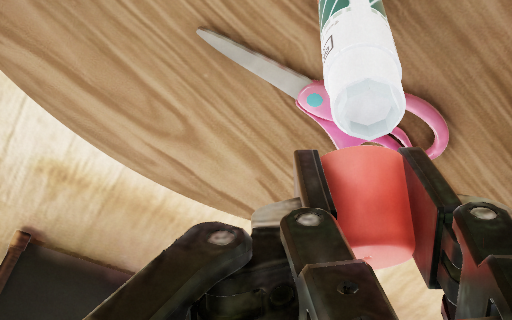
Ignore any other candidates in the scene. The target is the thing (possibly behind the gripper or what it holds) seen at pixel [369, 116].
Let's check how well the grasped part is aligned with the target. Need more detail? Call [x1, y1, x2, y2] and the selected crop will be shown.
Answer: [200, 0, 480, 280]
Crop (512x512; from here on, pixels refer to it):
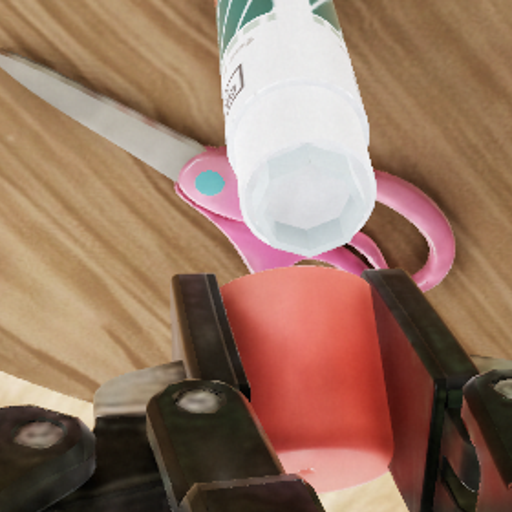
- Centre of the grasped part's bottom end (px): [286, 305]
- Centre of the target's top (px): [310, 212]
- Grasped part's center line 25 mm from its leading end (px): [305, 462]
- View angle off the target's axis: 34°
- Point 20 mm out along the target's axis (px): [322, 282]
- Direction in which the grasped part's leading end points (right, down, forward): [-0.04, -0.89, 0.45]

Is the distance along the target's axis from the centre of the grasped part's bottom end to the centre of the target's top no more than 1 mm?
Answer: No
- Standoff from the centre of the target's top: 25 mm
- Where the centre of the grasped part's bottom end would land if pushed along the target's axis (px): [274, 214]
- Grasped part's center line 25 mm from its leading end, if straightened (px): [301, 419]

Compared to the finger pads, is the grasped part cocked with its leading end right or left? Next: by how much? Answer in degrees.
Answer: 0°

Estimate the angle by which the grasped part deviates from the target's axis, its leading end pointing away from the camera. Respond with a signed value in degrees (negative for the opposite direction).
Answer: -26

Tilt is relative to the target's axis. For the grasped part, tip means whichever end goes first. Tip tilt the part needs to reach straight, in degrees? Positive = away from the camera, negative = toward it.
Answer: +26°

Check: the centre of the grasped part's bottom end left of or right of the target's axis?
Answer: Left

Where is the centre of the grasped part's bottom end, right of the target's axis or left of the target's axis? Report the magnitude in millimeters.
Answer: Left, 6 mm
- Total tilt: 26°
